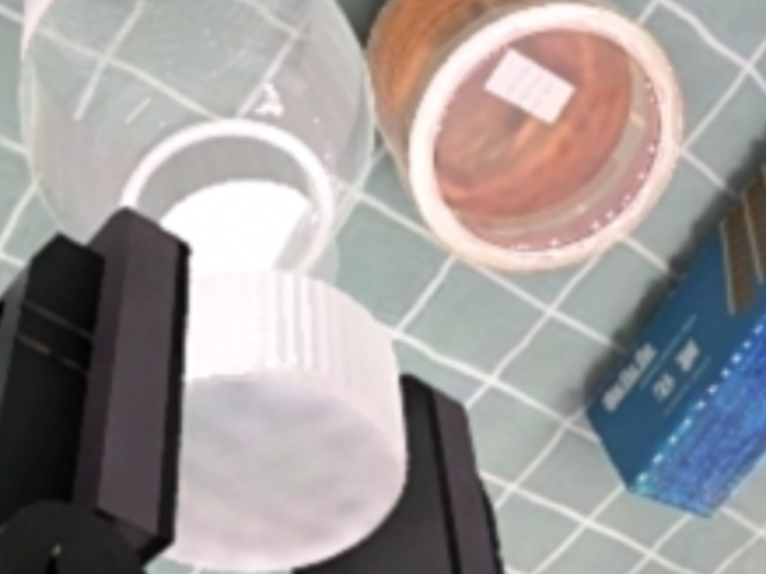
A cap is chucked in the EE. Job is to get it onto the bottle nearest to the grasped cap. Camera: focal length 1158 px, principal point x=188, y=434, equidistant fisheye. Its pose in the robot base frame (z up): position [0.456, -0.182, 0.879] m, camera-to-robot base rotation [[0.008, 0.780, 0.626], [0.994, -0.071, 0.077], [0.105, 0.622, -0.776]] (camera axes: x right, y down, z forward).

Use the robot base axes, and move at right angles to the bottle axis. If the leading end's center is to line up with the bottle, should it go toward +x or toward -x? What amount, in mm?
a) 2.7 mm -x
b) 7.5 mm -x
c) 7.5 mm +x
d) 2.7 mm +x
c
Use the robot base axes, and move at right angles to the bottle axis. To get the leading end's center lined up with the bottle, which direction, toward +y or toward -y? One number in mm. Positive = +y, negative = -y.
4.4
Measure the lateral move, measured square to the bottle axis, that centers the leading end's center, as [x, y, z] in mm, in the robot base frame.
[7.5, 4.4, 0.0]
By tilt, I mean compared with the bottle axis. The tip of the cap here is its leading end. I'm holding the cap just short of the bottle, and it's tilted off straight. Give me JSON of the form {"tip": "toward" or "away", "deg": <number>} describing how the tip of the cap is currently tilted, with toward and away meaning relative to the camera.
{"tip": "toward", "deg": 7}
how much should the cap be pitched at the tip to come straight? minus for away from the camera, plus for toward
-7°
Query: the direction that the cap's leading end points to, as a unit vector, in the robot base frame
[-0.15, 0.13, -0.98]
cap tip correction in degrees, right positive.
-9
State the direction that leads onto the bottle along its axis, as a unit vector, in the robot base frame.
[0.00, 0.00, -1.00]
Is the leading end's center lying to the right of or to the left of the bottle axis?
left
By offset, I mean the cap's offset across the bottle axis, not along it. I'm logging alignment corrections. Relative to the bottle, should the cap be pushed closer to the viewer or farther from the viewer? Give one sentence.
It should be pushed farther from the viewer.
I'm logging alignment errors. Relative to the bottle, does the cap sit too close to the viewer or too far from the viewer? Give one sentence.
It sits too close to the viewer.
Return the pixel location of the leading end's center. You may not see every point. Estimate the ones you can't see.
x=248, y=381
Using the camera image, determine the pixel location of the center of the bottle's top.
x=241, y=269
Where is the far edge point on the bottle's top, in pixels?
x=261, y=348
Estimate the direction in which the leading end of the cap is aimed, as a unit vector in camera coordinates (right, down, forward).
[0.03, -0.74, 0.68]
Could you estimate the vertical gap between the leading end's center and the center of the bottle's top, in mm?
34.7 mm
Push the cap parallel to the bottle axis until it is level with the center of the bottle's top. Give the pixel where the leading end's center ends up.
x=207, y=221
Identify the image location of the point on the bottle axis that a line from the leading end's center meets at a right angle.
x=287, y=435
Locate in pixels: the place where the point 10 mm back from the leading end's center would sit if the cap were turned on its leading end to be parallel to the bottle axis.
x=263, y=443
